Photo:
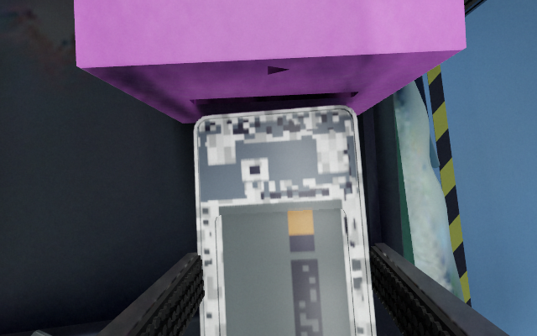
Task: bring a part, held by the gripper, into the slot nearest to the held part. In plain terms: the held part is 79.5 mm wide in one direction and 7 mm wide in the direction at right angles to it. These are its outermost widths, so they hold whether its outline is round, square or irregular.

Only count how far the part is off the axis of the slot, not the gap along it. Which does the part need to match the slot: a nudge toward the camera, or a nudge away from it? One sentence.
It needs a nudge away from the camera.
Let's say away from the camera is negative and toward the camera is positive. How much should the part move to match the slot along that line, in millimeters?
-3.3 mm
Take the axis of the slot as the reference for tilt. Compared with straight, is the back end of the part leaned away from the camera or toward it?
Toward the camera
